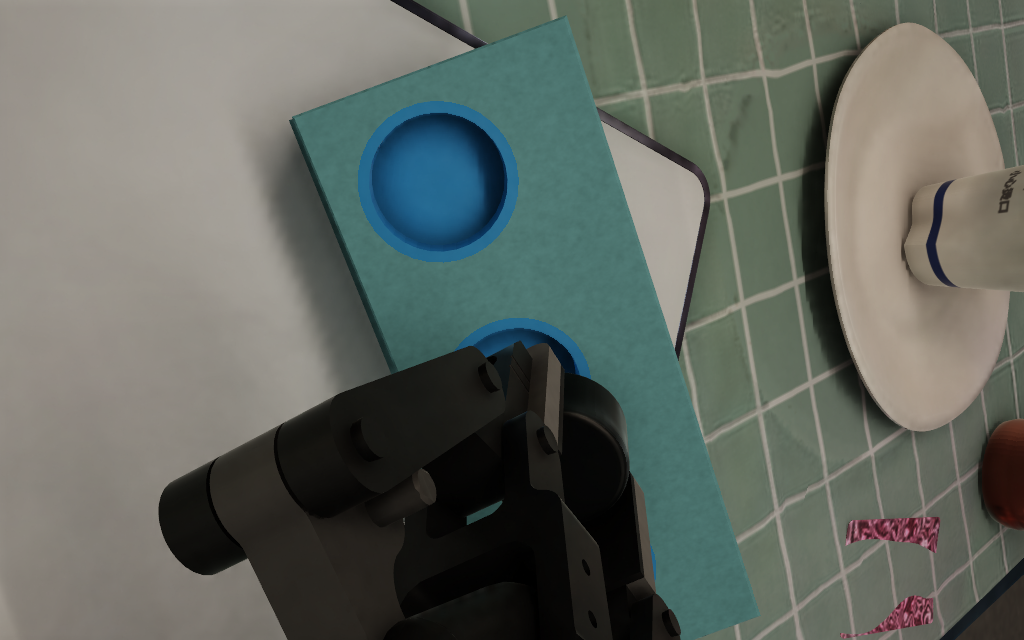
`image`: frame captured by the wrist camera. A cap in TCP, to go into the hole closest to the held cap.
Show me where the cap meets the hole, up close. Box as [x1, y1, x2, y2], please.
[400, 260, 720, 580]
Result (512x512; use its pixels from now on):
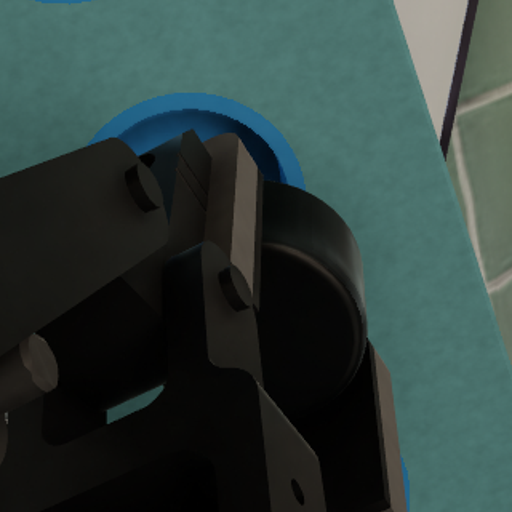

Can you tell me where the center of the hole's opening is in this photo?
[187, 209]

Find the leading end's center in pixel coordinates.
[254, 273]

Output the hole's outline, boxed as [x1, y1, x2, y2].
[83, 109, 289, 306]

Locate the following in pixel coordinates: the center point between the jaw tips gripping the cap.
[247, 302]

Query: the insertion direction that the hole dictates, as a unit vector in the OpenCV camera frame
[-0.08, -0.24, 0.97]

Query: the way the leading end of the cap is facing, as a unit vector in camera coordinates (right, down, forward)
[0.05, -0.43, 0.90]

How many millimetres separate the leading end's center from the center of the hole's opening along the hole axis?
30.8 mm

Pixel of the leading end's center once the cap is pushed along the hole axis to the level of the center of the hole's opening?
[229, 205]

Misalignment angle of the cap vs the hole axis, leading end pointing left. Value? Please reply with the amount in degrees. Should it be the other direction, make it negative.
-11

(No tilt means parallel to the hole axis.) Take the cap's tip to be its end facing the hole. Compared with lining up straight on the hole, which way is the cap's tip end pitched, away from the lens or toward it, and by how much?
Toward the lens, 9°

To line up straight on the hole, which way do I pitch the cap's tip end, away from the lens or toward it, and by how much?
Away from the lens, 9°
